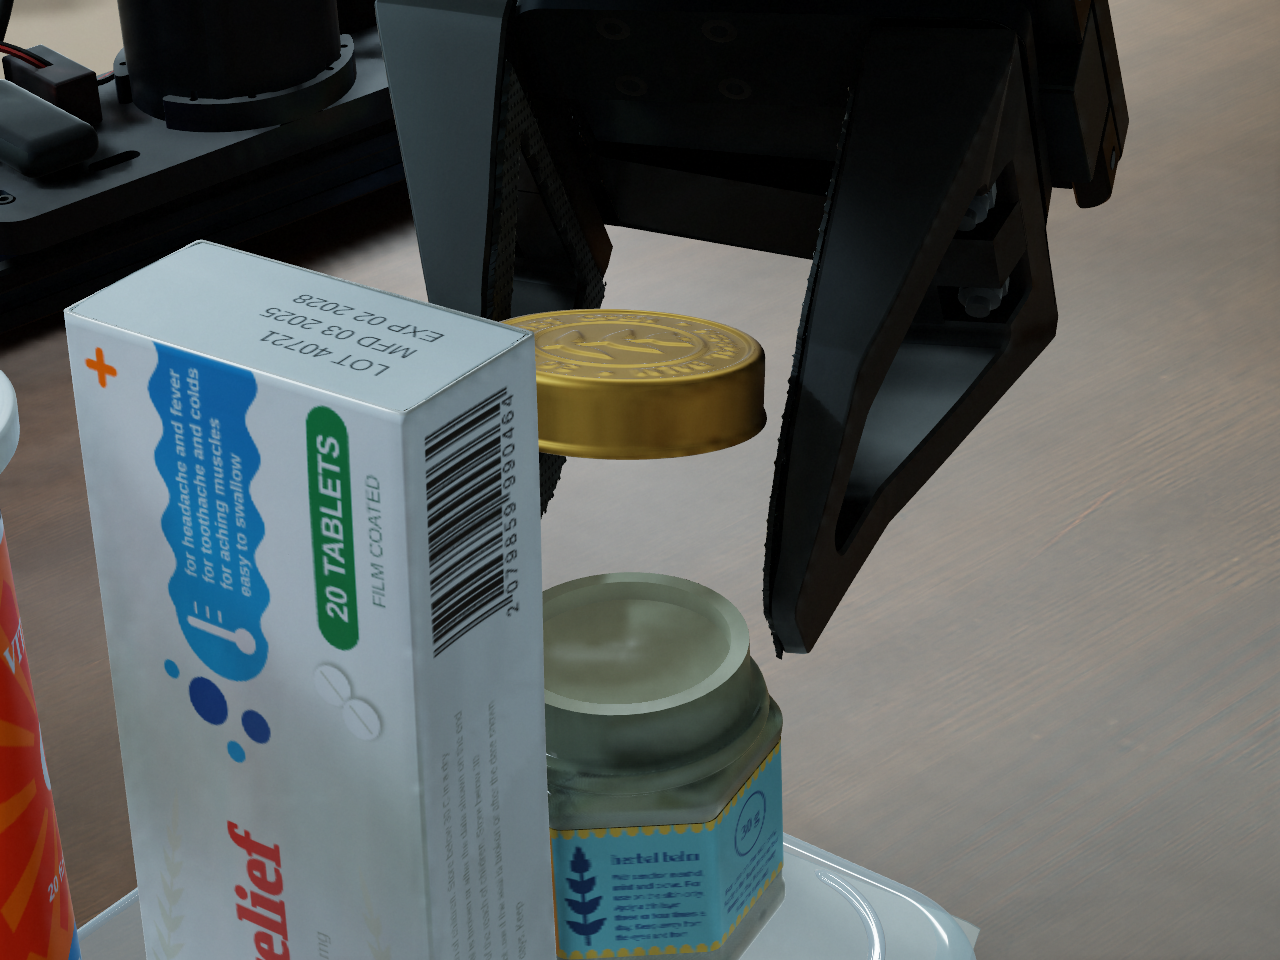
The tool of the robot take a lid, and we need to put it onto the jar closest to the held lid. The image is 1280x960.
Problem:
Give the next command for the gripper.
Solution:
Tilt the lid's back end 4° left and 14° towards the camera, pivoting on its bottom. Shift the lid 1 mm left. Then slide it straight on.
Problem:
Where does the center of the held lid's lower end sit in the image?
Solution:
(615, 418)
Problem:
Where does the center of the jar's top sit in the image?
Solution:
(622, 640)
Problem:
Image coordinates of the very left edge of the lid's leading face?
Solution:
(463, 415)
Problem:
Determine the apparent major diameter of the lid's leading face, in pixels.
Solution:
302 px
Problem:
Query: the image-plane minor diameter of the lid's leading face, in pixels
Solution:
84 px
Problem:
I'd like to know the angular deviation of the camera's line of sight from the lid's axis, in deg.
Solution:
74°
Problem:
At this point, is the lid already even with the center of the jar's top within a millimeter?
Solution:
no
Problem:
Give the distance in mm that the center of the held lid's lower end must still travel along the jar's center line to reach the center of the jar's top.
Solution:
36 mm
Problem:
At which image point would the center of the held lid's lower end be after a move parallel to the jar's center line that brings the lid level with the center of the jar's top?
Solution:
(627, 639)
